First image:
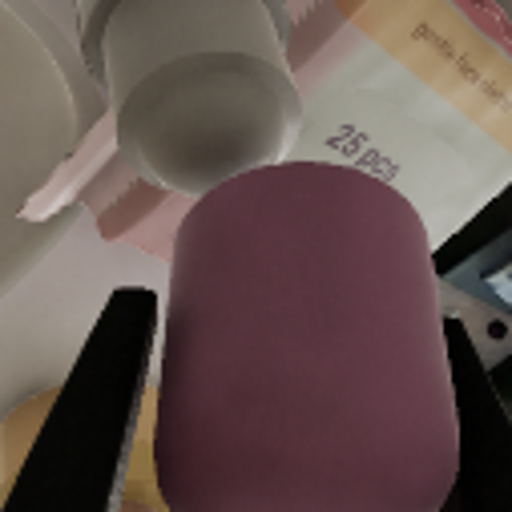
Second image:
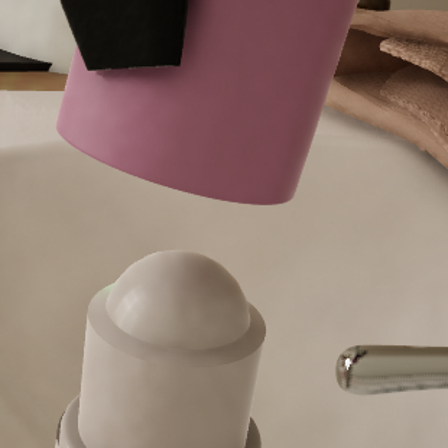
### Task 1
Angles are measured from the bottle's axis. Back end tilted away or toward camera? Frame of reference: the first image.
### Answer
toward
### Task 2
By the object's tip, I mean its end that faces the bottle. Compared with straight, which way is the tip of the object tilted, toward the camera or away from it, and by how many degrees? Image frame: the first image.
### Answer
Away from the camera, 6°
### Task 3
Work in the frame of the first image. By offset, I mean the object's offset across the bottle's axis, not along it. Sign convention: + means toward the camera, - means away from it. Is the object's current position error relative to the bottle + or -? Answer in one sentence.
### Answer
The error is -.
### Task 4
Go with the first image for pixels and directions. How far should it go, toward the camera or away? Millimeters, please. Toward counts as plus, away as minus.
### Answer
+1.4 mm
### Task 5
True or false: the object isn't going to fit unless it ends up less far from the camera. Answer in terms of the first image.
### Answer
True
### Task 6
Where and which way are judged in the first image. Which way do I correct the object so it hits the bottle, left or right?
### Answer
left
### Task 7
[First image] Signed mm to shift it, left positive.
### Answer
7.8 mm
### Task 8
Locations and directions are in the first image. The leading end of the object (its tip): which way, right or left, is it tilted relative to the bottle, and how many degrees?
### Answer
Right, 11°
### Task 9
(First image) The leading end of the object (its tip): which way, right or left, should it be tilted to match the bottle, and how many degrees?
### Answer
Left, 11°
